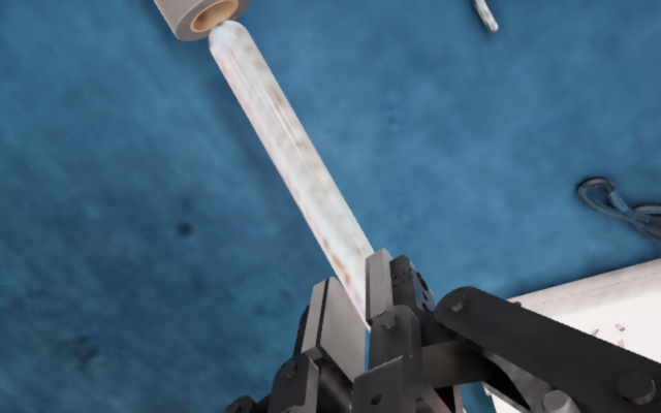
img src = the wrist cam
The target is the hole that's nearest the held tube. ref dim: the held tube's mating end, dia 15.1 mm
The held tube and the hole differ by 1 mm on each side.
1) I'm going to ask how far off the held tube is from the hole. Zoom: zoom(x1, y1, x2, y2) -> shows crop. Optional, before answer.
zoom(130, 0, 320, 190)
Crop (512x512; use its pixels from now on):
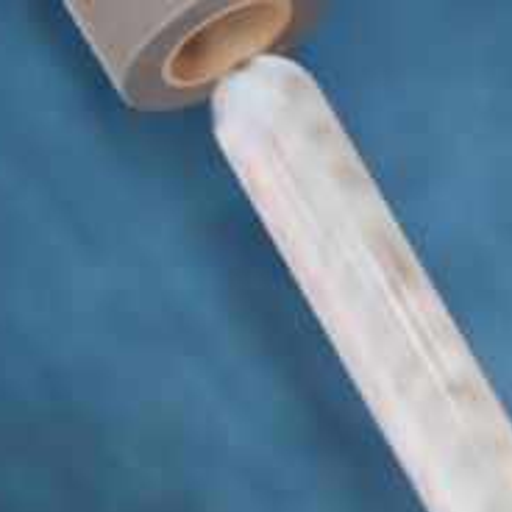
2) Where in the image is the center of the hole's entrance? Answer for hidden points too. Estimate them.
(227, 42)
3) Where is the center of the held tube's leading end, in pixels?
(241, 66)
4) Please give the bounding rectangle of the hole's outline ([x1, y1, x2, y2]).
[170, 2, 283, 81]
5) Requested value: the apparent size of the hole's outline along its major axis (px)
128 px
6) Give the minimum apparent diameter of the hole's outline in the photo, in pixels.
50 px
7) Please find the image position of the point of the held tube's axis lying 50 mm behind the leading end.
(426, 391)
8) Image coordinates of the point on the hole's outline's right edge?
(282, 9)
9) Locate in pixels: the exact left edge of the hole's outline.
(172, 75)
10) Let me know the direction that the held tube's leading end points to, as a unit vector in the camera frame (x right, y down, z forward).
[-0.49, -0.87, 0.06]
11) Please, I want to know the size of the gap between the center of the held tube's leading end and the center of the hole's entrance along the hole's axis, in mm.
4.8 mm
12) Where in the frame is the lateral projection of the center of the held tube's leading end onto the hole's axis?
(245, 73)
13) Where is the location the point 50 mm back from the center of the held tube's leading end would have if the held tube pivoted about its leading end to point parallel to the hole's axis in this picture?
(437, 390)
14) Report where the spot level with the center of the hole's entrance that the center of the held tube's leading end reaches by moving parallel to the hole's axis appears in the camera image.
(222, 35)
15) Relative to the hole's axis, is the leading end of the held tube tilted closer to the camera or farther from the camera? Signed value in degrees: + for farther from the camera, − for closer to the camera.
4
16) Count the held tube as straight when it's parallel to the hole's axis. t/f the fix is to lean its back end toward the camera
false
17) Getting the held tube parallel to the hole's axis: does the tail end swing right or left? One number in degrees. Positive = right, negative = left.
1
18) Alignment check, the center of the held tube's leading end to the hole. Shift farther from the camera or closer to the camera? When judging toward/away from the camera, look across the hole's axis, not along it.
Farther
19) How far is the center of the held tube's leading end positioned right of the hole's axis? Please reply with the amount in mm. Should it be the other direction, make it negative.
-0.1
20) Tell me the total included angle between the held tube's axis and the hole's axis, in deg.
5°
